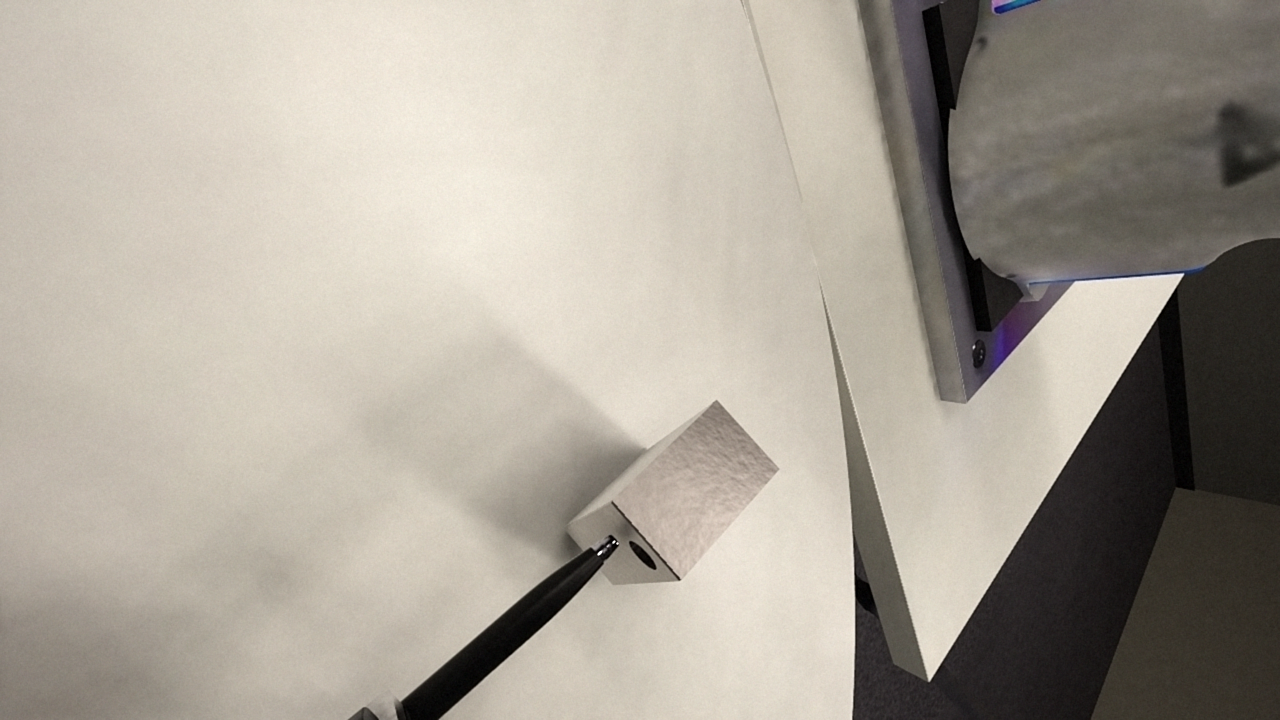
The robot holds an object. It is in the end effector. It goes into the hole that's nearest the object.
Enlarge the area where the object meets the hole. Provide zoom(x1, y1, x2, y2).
zoom(510, 460, 710, 660)
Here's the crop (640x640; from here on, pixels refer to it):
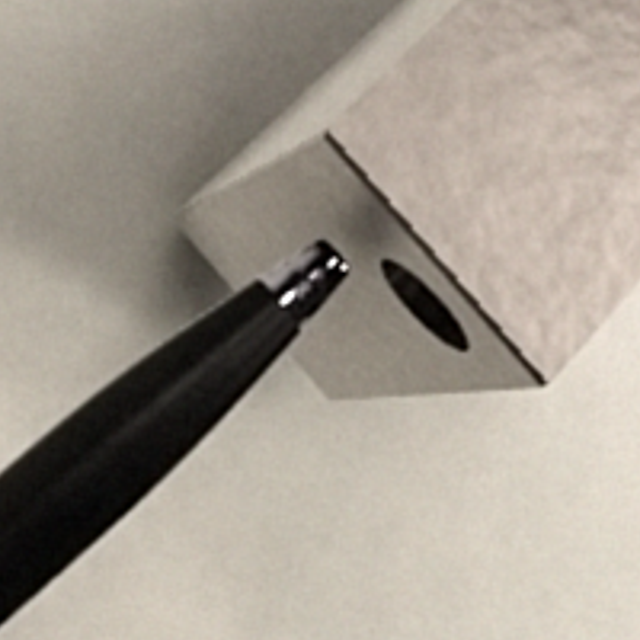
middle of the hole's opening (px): (424, 305)
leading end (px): (336, 254)
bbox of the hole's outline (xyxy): [380, 258, 469, 352]
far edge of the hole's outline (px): (412, 315)
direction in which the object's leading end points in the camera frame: [0.75, -0.55, 0.37]
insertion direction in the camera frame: [0.68, -0.57, 0.45]
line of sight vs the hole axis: 75 degrees
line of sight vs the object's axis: 81 degrees
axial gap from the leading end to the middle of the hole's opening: 1.5 mm
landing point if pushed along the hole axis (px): (349, 241)
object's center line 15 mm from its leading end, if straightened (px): (199, 392)
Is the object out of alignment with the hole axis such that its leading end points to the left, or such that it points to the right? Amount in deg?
right, 4 degrees
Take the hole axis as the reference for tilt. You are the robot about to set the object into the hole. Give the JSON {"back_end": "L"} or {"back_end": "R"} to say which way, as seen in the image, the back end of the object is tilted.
{"back_end": "L"}
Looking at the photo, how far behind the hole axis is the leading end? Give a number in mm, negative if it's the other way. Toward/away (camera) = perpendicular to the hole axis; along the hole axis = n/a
+3.4
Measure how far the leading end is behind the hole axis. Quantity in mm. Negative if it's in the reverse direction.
+3.4
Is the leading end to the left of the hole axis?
yes
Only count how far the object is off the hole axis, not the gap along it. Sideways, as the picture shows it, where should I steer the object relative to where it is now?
Further right
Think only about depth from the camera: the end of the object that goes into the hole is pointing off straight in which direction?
Toward the camera
